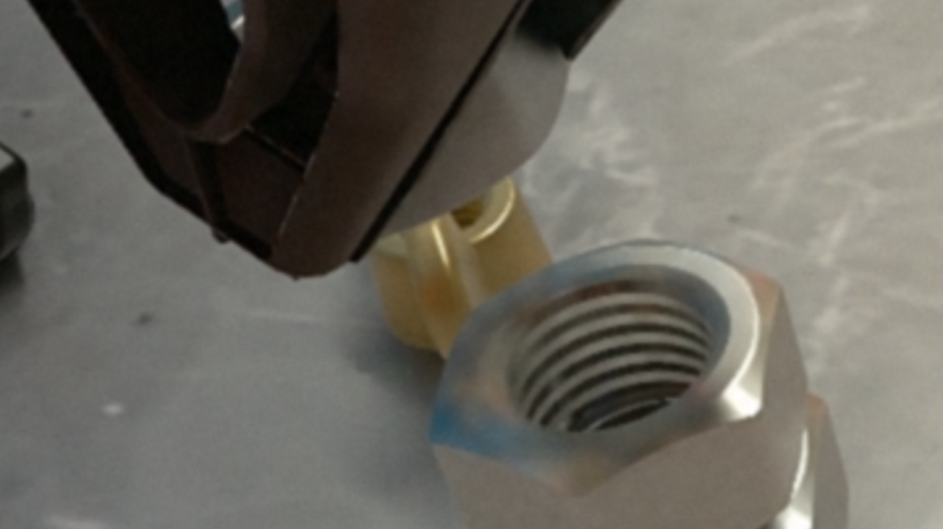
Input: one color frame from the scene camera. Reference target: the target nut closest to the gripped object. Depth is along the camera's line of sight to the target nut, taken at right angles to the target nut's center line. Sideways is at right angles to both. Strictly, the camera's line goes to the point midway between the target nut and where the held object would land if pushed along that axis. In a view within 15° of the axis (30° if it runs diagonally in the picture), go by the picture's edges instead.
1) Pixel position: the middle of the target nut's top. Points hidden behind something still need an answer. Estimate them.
[608, 344]
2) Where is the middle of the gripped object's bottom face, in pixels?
[406, 153]
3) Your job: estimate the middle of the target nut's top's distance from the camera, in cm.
17.0 cm
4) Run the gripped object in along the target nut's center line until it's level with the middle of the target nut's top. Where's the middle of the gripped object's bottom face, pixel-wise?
[449, 264]
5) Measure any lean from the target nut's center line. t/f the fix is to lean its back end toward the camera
true
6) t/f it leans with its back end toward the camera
false
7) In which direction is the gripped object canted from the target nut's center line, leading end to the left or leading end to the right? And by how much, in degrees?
5 degrees right
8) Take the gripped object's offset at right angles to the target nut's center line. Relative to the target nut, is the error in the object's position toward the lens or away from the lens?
Away from the lens
